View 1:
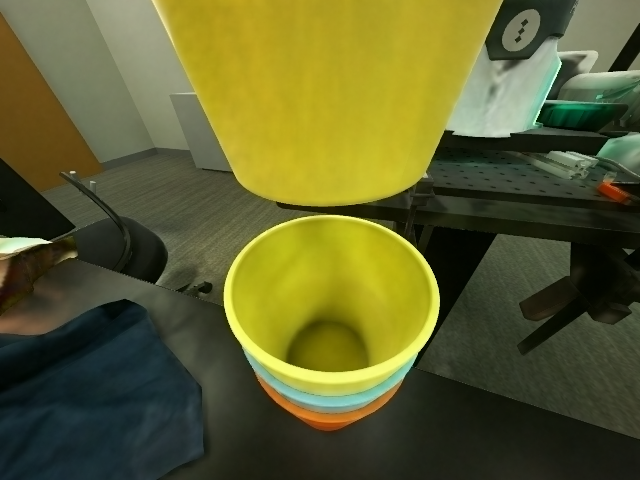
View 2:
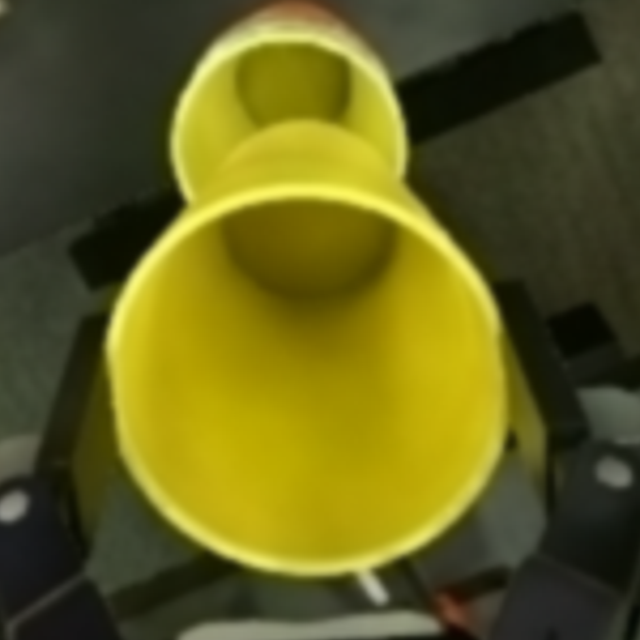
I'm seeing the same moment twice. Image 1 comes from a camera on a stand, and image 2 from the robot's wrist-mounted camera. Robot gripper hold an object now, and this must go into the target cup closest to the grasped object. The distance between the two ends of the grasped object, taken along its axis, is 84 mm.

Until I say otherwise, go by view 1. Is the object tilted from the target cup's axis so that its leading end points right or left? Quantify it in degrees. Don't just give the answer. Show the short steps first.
Leading end at (328, 163)
30 mm back along its center line: (326, 28)
If it were straight, that would be at (330, 28)
The difference has a component of 3.9 px left
At about 4.48 px/mm, that's 3.9 / 4.48 = 0.9 mm
Its rear end leans asin(0.9 / 30) = 2° that way, so its leading end points right
Answer: right, 2°
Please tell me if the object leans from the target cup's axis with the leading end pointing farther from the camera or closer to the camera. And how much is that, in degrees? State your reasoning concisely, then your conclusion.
Leading end at (328, 163)
30 mm back along its center line: (326, 28)
If it were straight, that would be at (330, 28)
The difference has a component of 0.6 px closer to the camera
At about 0.83 px/mm, that's 0.6 / 0.83 = 0.7 mm
Its rear end leans asin(0.7 / 30) = 1° that way, so its leading end points farther from the camera
Answer: farther, 1°
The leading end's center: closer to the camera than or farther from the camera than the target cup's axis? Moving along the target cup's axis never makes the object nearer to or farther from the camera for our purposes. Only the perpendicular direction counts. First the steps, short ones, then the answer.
View 1: leading end at (328, 163), target cup at (329, 266)
View 2: leading end at (305, 212), target cup at (288, 148)
Let g be the gap along the axis, d the offset away from view 1's camera, and s the offset to the right in view 1
s ≈ -0.8 mm
In view 1 it looks 32.0 mm out along the axis: 0.7 g + 0.71 d = 32.0
In view 2 it looks 6.4 mm across the axis (right is positive): 0.71 d - 0.71 s = 6.4
Solving: g = 37.4 mm, d = 8.2 mm
Answer: farther
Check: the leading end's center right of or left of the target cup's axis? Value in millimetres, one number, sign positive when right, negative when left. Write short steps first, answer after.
Leading end at (328, 163), target cup at (329, 266)
Gap along the axis ≈ 37.1 mm
Pushed straight in, it lands at (327, 252)
Its miss has a component of 1.9 px left
Scale that way ≈ 2.45 px/mm
Offset = 1.9 / 2.45 = 0.8 mm
Answer: -0.8
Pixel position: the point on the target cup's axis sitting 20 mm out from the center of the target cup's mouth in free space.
(330, 224)
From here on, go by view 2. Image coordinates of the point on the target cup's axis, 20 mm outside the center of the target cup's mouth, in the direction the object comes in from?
(286, 171)
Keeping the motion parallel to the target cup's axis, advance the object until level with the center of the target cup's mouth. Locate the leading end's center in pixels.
(306, 165)
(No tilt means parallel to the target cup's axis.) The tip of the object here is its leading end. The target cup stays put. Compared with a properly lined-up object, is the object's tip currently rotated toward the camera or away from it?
The tip is rotated 2° away from the camera.
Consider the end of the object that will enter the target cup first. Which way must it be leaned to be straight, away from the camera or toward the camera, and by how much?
Toward the camera, 2°
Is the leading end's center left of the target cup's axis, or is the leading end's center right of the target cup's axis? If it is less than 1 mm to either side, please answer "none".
right
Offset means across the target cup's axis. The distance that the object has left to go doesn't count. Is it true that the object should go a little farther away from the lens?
No
